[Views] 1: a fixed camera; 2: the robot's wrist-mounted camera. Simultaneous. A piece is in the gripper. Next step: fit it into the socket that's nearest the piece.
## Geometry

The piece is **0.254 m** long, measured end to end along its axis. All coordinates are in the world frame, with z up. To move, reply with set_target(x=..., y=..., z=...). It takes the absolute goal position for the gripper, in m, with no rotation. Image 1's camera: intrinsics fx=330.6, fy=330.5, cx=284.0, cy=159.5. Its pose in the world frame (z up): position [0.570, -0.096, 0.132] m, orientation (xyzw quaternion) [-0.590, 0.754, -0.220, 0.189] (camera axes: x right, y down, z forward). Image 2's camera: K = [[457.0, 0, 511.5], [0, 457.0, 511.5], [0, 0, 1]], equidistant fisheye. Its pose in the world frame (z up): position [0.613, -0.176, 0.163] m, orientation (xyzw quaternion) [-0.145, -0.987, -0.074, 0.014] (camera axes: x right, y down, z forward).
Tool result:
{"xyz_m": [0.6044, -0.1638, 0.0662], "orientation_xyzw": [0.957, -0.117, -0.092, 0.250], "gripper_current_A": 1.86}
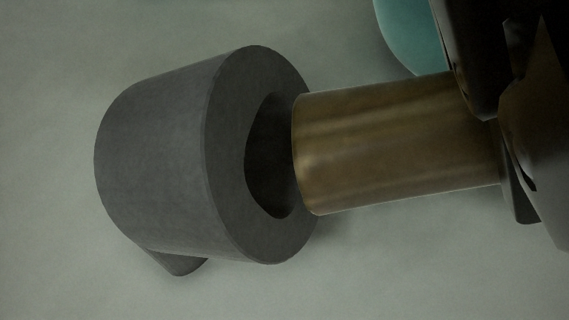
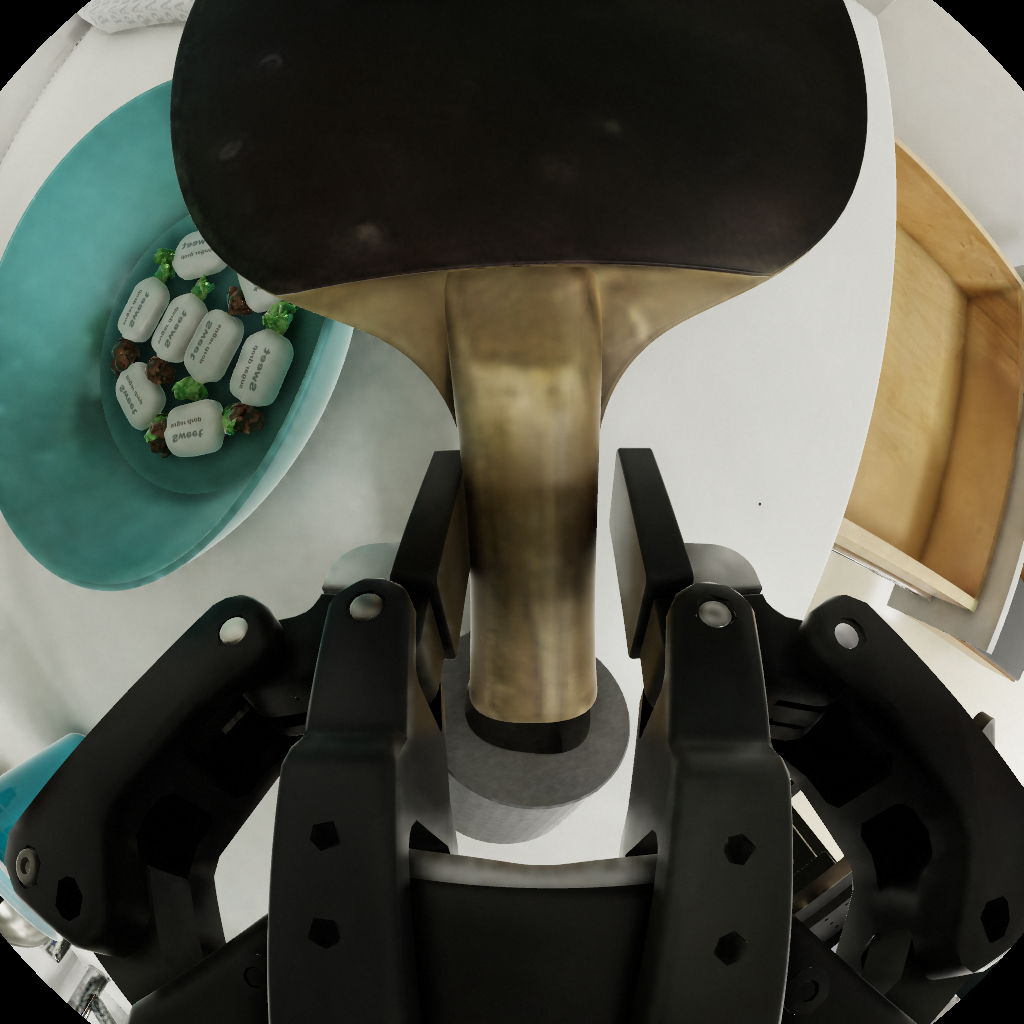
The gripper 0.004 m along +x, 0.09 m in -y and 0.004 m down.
set_target(x=0.6084, y=-0.2538, z=0.0622)
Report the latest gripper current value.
1.86 A
